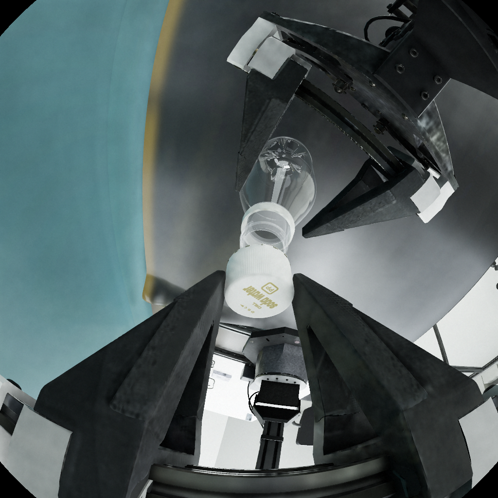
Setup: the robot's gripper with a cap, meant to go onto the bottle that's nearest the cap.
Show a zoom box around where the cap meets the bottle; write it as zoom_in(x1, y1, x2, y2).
zoom_in(220, 210, 330, 320)
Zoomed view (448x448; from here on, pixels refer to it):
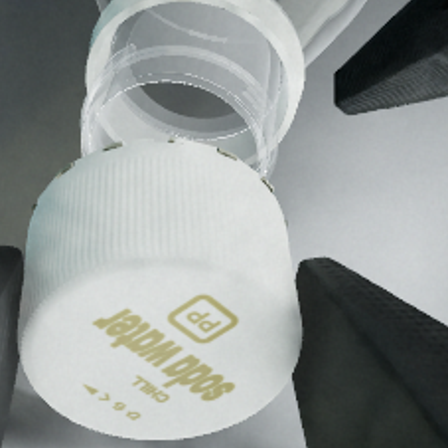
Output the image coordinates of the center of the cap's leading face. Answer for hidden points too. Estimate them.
[157, 242]
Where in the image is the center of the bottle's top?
[173, 155]
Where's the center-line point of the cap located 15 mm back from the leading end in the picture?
[159, 337]
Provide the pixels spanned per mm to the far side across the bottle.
6.3
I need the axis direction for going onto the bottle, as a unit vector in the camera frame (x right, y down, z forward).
[0.20, -0.58, 0.79]
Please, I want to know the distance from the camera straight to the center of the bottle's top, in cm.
11.7 cm
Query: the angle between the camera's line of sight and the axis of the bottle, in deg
37°
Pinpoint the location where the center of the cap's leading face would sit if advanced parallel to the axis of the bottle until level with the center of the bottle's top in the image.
[175, 170]
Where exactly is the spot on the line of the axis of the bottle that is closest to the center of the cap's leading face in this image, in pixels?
[154, 226]
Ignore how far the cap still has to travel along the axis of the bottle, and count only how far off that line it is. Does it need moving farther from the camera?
No.
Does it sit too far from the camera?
Yes.
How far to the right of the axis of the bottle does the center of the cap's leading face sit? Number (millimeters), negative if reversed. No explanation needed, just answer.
0.7
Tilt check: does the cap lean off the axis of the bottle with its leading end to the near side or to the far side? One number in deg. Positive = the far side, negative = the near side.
2
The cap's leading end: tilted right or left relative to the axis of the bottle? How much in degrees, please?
Left, 11°
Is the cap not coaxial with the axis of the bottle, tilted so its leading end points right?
No
